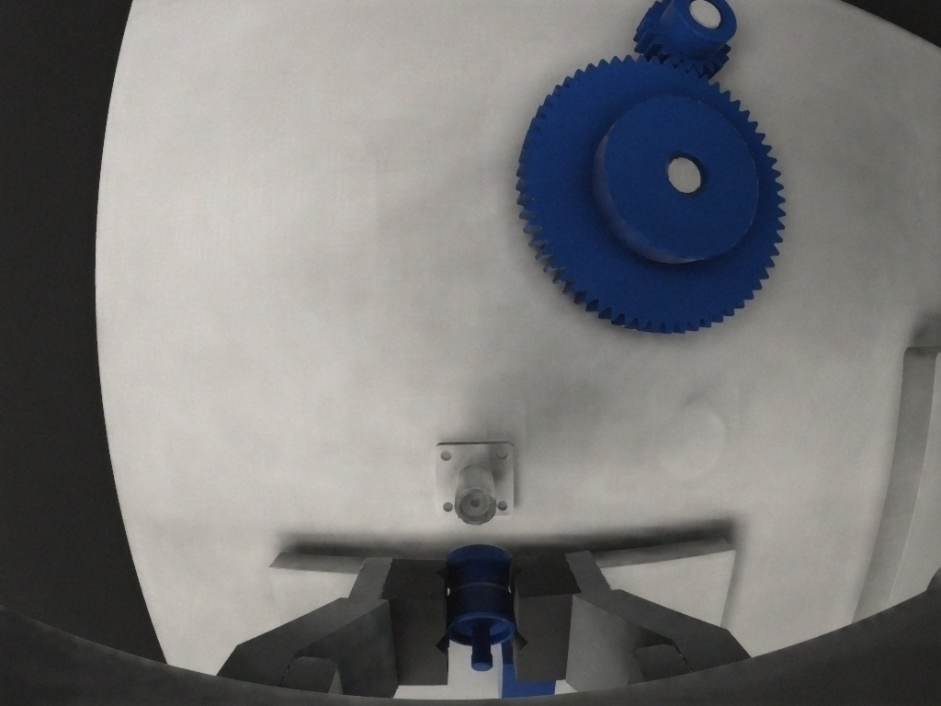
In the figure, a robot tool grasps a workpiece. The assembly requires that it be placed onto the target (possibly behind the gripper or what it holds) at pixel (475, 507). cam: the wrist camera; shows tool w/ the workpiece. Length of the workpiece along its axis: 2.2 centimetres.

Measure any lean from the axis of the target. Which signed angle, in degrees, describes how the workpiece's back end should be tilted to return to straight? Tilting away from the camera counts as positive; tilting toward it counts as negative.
-24.4°
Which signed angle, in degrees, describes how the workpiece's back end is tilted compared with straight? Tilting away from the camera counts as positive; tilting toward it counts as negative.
+24.4°
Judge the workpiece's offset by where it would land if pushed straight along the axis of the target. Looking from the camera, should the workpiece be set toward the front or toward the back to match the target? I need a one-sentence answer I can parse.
It should be set toward the front.
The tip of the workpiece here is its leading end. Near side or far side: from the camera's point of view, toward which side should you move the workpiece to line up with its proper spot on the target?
Near side
